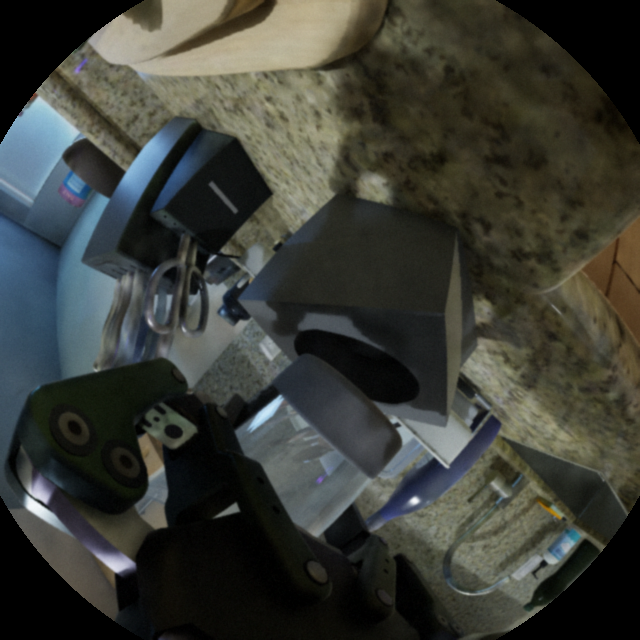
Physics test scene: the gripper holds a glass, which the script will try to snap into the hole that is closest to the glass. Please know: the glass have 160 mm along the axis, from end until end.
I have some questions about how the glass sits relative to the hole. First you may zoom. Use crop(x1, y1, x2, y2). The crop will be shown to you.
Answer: crop(200, 250, 560, 610)
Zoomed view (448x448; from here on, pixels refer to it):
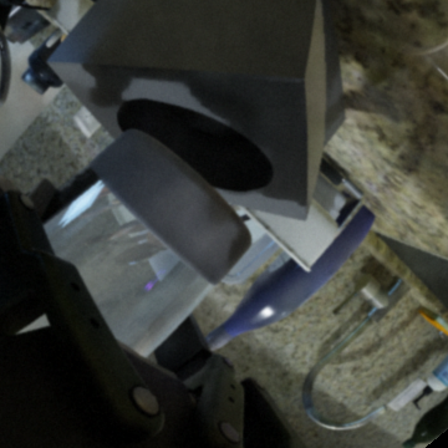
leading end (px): (190, 186)
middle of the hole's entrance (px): (191, 153)
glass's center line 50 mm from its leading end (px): (108, 265)
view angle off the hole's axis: 69°
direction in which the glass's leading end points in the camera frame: [0.71, -0.65, 0.27]
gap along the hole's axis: 16.6 mm
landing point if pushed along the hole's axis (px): (204, 154)
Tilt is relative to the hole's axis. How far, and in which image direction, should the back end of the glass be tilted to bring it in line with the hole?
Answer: 19° to the right
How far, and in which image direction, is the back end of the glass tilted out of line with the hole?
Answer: 19° to the left
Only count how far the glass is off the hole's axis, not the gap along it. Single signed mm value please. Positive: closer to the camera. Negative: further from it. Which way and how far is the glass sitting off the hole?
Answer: 5.5
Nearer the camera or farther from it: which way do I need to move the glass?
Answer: Farther from it.
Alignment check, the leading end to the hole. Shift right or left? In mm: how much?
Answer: left, 5.8 mm
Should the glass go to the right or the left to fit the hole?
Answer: It should go to the left.
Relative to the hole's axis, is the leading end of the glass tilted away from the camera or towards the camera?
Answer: towards
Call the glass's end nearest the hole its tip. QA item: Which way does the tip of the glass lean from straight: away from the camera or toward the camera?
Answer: The tip leans 7° toward the camera.
